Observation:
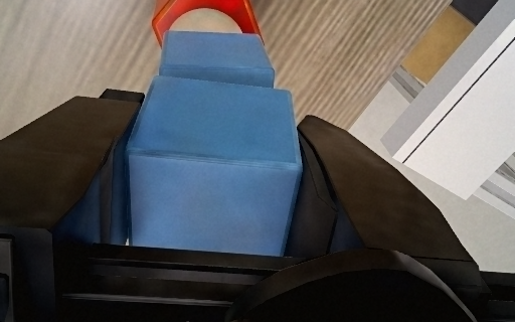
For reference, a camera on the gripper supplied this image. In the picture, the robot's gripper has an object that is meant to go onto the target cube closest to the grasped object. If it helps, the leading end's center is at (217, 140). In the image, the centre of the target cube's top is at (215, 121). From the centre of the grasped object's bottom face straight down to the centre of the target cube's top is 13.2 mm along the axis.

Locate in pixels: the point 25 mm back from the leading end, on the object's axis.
(210, 211)
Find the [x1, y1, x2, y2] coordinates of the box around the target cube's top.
[157, 64, 276, 170]
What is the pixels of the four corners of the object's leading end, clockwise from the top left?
(152, 73), (292, 88), (272, 196), (151, 185)
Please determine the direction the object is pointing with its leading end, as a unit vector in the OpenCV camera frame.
[-0.01, -0.57, 0.82]
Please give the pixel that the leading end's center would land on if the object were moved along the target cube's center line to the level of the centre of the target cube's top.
(214, 115)
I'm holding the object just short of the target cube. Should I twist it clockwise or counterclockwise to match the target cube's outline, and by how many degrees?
Counterclockwise, 3 degrees.
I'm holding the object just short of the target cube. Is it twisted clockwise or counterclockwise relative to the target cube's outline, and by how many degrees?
Clockwise, 3 degrees.
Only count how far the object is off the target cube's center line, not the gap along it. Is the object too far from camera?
No
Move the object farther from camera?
Yes
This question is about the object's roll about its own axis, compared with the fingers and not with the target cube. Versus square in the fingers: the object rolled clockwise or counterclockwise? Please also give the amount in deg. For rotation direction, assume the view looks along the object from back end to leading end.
Counterclockwise, 1 degree
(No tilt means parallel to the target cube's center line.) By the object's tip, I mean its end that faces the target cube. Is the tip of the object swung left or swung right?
It's swung right.
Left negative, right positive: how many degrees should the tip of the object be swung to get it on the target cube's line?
-7°
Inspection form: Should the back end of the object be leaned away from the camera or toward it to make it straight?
The back end should be leaned 3° toward the camera.
